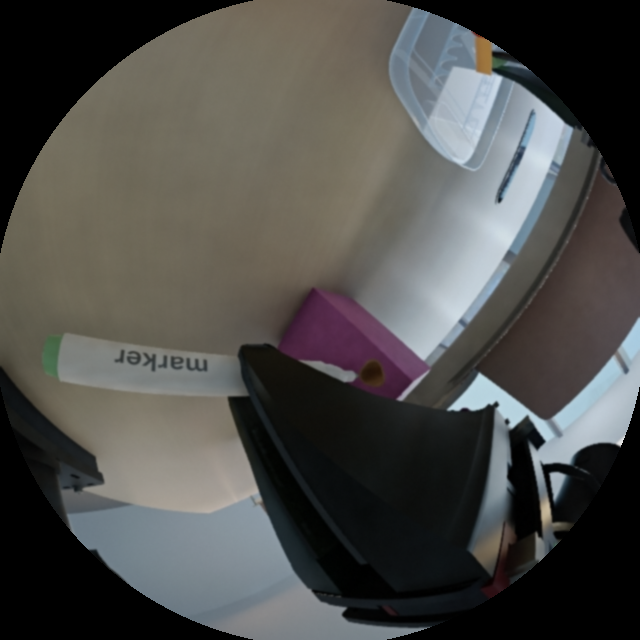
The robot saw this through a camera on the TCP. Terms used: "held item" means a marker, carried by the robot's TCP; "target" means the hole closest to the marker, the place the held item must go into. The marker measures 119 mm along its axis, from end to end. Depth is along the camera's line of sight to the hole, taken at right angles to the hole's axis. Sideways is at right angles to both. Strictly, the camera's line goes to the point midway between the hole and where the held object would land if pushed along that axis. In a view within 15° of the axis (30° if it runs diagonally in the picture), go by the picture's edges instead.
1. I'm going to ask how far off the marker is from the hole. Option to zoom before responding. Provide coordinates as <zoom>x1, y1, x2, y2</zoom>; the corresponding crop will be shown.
<zoom>310, 310, 410, 410</zoom>
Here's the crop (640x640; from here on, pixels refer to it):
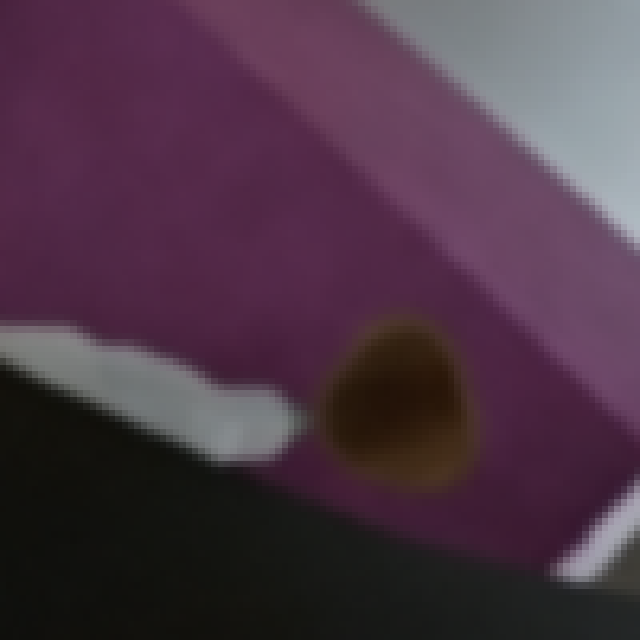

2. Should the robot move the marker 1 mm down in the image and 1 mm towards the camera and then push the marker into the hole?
Not yet. Swing the marker's rear end 8° down in the image and 7° towards the camera, pivoting on its leading end. Then make that move, and slide it straight in.

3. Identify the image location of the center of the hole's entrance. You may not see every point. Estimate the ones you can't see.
(398, 408)

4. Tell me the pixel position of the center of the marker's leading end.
(306, 420)

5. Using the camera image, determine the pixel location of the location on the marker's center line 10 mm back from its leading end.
(219, 425)

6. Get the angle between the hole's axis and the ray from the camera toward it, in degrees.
26°

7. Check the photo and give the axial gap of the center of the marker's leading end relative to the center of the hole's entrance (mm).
14 mm

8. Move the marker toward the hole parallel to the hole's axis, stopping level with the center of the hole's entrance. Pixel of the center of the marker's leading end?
(388, 396)

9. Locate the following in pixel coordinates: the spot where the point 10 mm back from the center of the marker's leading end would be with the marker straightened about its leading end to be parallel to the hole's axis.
(236, 440)
